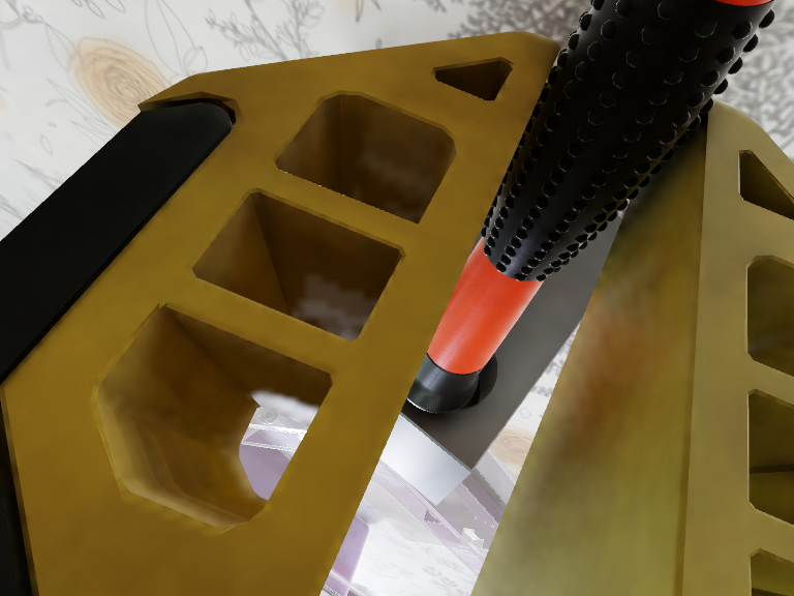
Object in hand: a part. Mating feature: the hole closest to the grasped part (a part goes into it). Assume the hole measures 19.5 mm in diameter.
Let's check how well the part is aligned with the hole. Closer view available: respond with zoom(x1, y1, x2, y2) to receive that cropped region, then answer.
zoom(260, 190, 610, 540)
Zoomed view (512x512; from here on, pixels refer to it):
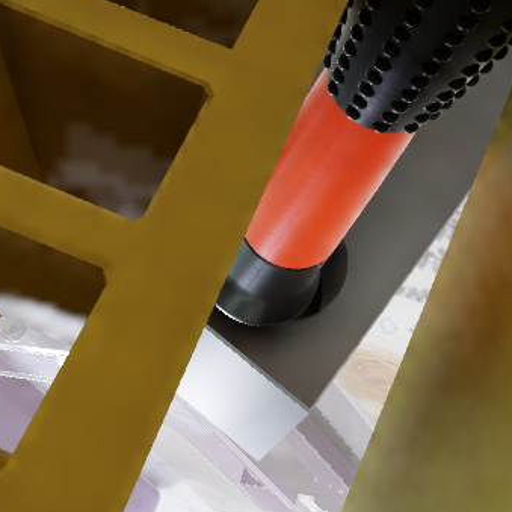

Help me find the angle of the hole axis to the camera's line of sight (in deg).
29°

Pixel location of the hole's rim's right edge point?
(347, 256)

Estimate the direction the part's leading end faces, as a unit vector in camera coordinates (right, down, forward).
[-0.18, 0.44, 0.88]

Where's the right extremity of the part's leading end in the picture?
(315, 274)

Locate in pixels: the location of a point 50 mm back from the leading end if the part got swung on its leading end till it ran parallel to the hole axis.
(394, 47)

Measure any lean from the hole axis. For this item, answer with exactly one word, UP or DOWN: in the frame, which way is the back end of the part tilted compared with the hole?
DOWN

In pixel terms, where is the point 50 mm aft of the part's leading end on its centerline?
(388, 71)

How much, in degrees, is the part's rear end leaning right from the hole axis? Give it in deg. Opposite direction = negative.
-1

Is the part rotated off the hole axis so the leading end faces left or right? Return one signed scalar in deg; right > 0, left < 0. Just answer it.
1

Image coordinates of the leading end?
(256, 270)

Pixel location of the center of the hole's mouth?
(277, 250)

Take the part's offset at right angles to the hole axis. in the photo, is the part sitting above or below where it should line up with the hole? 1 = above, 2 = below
2

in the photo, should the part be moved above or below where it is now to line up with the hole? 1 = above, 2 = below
1

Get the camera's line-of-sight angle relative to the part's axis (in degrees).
24°

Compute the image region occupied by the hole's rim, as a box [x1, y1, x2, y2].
[205, 185, 347, 320]

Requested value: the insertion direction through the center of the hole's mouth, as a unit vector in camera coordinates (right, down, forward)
[-0.19, 0.48, 0.85]

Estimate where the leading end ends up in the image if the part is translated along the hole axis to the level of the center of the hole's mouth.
(253, 274)
